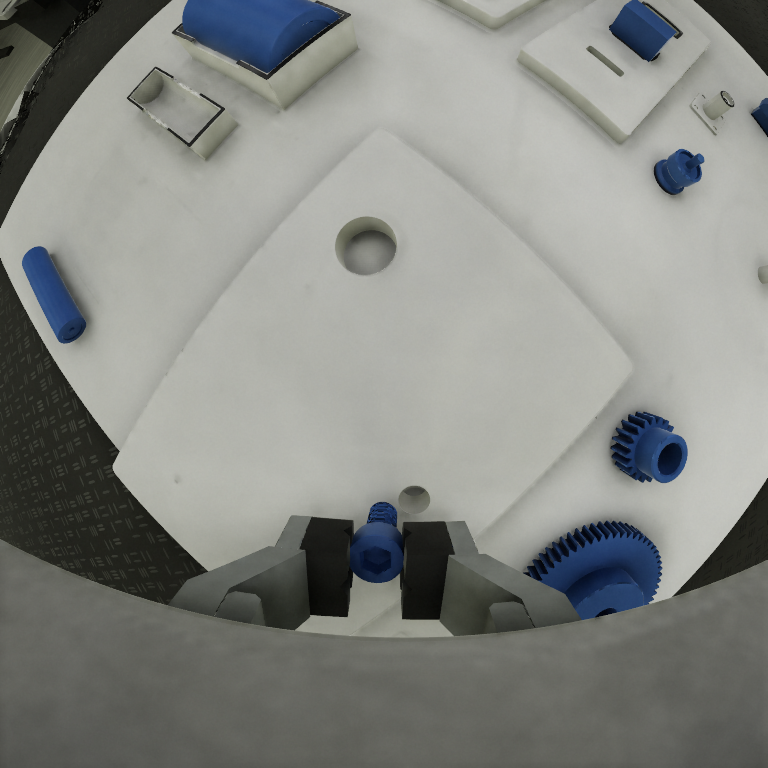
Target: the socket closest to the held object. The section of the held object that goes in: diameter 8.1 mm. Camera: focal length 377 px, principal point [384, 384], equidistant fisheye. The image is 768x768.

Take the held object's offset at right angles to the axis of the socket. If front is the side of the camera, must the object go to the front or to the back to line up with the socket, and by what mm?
To the front, 4.4 mm.
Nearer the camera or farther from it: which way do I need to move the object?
Nearer the camera.
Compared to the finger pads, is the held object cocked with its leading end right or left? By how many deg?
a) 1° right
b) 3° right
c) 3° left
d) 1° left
b
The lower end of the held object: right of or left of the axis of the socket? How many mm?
8.6 mm left
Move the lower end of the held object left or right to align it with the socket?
right
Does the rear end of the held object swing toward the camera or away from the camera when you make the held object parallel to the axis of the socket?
away
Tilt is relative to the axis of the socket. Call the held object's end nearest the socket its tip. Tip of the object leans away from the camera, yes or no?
Yes
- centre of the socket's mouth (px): [414, 500]
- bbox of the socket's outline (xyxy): [398, 486, 429, 514]
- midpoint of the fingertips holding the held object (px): [377, 542]
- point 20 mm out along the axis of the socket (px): [414, 533]
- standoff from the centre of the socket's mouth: 1.5 mm
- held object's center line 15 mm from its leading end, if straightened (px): [379, 539]
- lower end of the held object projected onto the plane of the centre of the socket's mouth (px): [383, 511]
